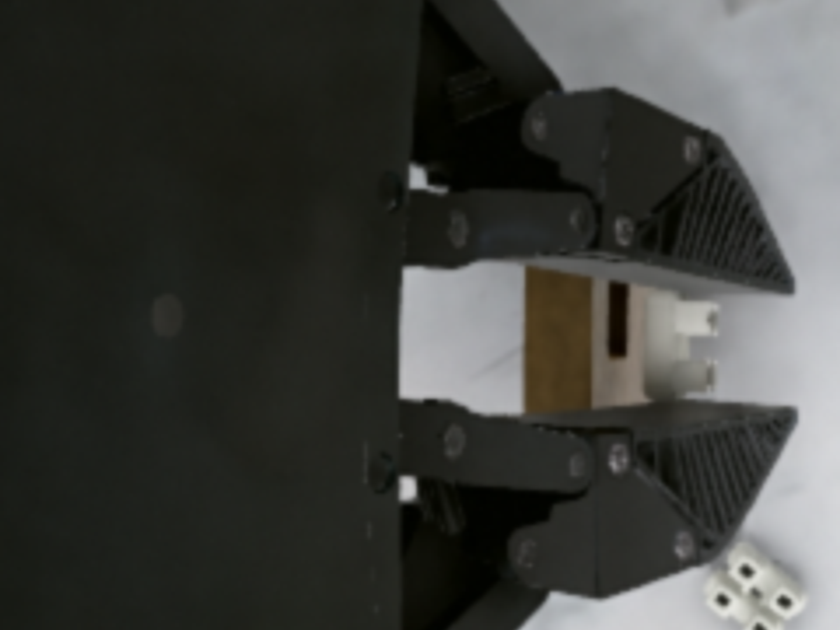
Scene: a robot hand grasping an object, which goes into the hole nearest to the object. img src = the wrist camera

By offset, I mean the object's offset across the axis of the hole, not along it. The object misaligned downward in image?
Yes
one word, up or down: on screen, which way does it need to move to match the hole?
up
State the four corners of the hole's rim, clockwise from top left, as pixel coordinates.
[610, 235], [630, 245], [627, 358], [607, 359]
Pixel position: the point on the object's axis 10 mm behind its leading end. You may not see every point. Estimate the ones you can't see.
[694, 347]
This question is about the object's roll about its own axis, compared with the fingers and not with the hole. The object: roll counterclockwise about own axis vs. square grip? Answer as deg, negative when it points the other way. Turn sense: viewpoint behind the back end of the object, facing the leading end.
-0.1
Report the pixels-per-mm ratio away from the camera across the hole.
1.0
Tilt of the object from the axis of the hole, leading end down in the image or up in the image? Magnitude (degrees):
up, 0.6°
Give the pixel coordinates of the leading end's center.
[649, 345]
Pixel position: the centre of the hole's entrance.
[618, 299]
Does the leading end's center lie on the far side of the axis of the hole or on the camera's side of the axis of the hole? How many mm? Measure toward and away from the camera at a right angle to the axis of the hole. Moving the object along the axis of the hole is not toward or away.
Unclear from this view: somewhere between 8.0 mm to the camera's side and 6.0 mm to the far side. A closer look or another angle would help.
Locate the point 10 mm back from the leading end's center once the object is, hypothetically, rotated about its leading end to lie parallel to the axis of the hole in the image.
[694, 346]
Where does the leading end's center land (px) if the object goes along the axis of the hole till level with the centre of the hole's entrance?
[614, 344]
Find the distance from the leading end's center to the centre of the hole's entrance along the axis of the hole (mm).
7.6 mm
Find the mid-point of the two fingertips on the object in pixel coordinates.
[738, 348]
